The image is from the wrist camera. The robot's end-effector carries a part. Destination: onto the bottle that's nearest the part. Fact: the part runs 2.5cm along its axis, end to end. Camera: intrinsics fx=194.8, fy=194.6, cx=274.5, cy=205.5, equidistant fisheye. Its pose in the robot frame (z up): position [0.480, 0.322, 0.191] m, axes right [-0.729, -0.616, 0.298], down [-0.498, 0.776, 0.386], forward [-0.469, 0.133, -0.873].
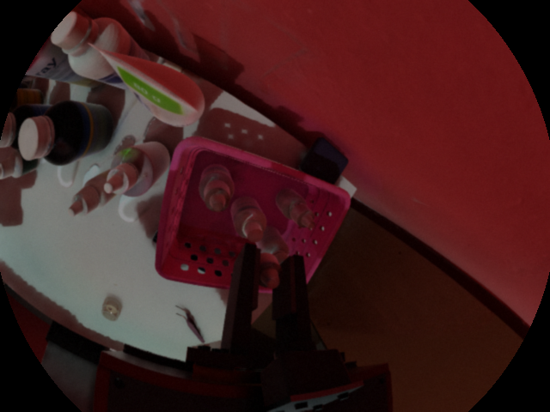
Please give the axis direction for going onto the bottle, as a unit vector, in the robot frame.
[0.00, 0.00, -1.00]

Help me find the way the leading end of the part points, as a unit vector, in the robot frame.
[-0.20, 0.19, -0.96]

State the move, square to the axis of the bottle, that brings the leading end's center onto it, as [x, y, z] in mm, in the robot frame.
[0.5, -3.6, 0.0]

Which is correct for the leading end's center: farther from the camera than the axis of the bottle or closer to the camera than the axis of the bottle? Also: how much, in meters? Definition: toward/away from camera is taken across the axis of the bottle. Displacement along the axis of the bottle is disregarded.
0.0024 m farther

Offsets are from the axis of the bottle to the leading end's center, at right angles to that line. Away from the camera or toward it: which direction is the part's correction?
Toward the camera.

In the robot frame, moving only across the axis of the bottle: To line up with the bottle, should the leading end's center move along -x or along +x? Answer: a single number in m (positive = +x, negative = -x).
+0.0005

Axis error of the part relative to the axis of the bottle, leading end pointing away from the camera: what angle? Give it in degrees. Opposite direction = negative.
+16
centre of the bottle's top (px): (255, 235)
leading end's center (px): (263, 265)
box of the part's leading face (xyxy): [249, 252, 277, 278]
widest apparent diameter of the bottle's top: 16 px
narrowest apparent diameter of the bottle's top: 13 px
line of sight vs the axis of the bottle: 34 degrees
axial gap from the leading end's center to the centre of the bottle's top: 0.0342 m
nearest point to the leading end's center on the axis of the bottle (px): (266, 261)
